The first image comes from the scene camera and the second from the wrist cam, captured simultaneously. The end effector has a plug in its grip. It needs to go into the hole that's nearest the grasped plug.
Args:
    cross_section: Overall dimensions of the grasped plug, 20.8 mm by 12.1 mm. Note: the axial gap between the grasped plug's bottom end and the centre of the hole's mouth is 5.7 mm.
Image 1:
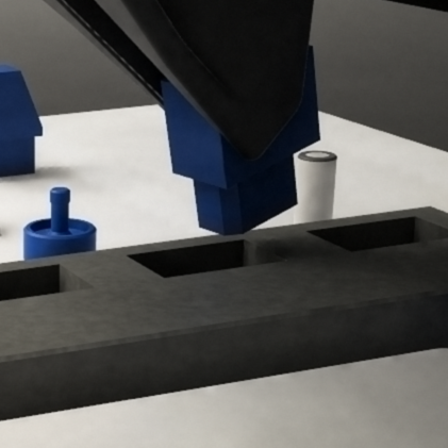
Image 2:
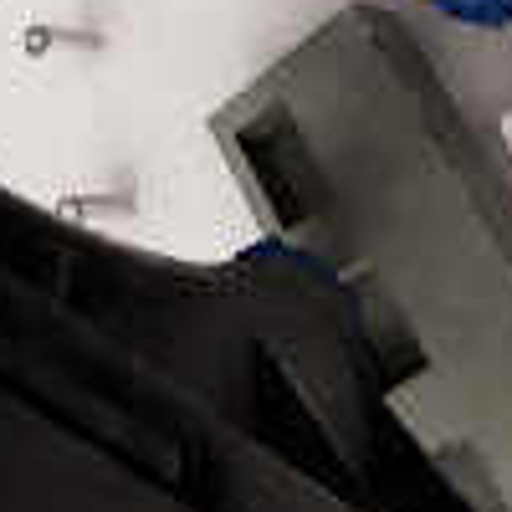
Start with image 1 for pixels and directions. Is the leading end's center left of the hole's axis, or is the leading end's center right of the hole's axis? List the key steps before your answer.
Leading end at (252,213), hole at (205,257)
Gap along the axis ≈ 5.7 mm
Pushed straight in, it lands at (250,246)
Its miss has a component of 44.4 px right
Scale that way ≈ 6.3 px/mm
Offset = 44.4 / 6.3 = 7.0 mm
Final answer: Right
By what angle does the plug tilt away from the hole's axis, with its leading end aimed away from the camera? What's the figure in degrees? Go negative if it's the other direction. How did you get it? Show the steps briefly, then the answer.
Leading end at (252,213)
10 mm back along its center line: (246,156)
If it were straight, that would be at (255,152)
The difference has a component of 2.6 px towards the camera
At about 1.44 px/mm, that's 2.6 / 1.44 = 1.8 mm
Its rear end leans asin(1.8 / 10) = 10° that way, so its leading end points away from the camera
Final answer: 10
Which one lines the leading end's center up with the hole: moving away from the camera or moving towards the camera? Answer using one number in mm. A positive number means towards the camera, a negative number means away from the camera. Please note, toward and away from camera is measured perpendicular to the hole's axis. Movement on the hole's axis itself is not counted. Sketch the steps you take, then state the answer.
Image 1: leading end at (252,213), hole at (205,257)
Image 2: leading end at (318,287), hole at (370,327)
Let g be the gap along the axis, d the offset away from image 1's camera, and s the offset to the right in image 1
s ≈ 7.1 mm
In image 1 it looks 7.4 mm out along the axis: 0.96 g + 0.29 d = 7.4
In image 2 it looks 7.2 mm out along the axis: 0.48 g + 0.85 d - 0.22 s = 7.2
Solving: g = 5.5 mm, d = 7.2 mm
Final answer: 7.2
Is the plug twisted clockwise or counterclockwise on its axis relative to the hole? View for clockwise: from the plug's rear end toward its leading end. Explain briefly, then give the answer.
Across its leading end, its midline runs from (216,233) to (288,194)
Matched to the hole, that would run from (208,229) to (296,197)
So it's rolled about 14° counterclockwise
Final answer: Counterclockwise
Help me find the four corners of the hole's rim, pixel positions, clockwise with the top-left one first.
(125,255), (244,239), (287,260), (164,278)
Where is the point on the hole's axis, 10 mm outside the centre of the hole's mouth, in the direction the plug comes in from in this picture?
(208,197)
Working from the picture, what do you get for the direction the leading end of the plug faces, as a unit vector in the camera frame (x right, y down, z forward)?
[0.20, 0.85, 0.48]
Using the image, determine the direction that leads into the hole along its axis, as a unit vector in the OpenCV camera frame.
[0.03, 0.93, 0.36]
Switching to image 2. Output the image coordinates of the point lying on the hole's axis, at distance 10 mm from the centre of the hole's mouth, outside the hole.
(342,333)
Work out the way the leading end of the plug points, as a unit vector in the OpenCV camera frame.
[0.39, -0.03, 0.92]
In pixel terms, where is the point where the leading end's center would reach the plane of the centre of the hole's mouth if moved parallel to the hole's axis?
(334,284)
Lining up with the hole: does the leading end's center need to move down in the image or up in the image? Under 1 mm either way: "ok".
Down
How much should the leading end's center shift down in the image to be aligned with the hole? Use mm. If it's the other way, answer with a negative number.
8.3
